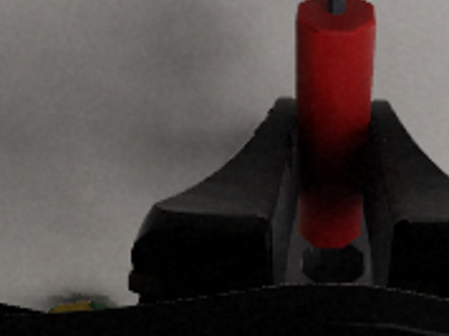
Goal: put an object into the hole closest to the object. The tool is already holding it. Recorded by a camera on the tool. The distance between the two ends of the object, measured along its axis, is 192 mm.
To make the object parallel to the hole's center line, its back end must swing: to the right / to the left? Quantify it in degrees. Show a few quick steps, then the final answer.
Leading end at (329, 226)
50 mm back along its center line: (333, 94)
If it were straight, that would be at (337, 91)
The difference has a component of 3.6 px to the left
At about 4.07 px/mm, that's 3.6 / 4.07 = 0.9 mm
Its back end leans asin(0.9 / 50) = 1° that way, so its leading end points to the right
So: right, 1 deg

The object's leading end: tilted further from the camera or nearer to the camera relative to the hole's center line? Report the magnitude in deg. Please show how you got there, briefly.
If it were straight, the object would be seen about 42° from end-on
It's seen about 40° from end-on
Its back end leans 42 - 40 = 2° nearer to the camera, so its leading end points further from the camera
So: further, 2 deg

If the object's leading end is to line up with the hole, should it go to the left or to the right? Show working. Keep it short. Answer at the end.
Leading end at (329, 226), hole at (332, 262)
Gap along the axis ≈ 20.4 mm
Pushed straight in, it lands at (326, 268)
Its miss has a component of 6.0 px to the left
Scale that way ≈ 3.19 px/mm
Offset = 6.0 / 3.19 = 1.9 mm
So: right

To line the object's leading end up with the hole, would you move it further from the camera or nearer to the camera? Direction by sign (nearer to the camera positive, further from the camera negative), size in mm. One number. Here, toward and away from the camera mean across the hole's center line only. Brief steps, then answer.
Leading end at (329, 226), hole at (332, 262)
Gap along the axis ≈ 20.4 mm
Pushed straight in, it lands at (326, 268)
Its miss has a component of 6.4 px nearer to the camera
Scale that way ≈ 2.41 px/mm
Offset = 6.4 / 2.41 = 2.7 mm
So: -2.7

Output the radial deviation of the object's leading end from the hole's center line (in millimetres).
3.3 mm
